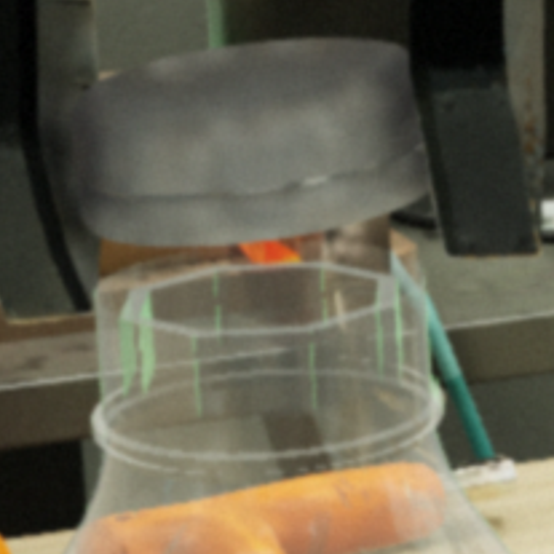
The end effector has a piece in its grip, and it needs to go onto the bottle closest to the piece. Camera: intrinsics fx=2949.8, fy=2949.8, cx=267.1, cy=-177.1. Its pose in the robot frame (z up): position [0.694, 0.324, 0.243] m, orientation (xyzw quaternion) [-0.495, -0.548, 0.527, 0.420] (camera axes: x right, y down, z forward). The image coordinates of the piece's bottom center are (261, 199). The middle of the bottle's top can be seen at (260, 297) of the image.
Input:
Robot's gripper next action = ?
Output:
Swing the piece's top 4° to the right, pivoting on its bottom. Move the piece 2.4 mm toward the viewer. Then push it straight on.
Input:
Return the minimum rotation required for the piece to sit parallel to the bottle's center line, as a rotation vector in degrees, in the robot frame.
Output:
[-4, -1, 0]
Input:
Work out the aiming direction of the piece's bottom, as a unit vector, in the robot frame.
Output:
[-0.02, 0.06, -1.00]
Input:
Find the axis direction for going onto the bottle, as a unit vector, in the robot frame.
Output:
[0.00, 0.00, -1.00]
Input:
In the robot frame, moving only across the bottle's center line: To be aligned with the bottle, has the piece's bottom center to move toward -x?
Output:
no
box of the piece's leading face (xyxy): [82, 155, 441, 248]
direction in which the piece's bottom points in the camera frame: [0.13, 0.99, 0.10]
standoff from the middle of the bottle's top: 6.7 mm
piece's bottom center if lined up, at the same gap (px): (254, 206)
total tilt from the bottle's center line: 4°
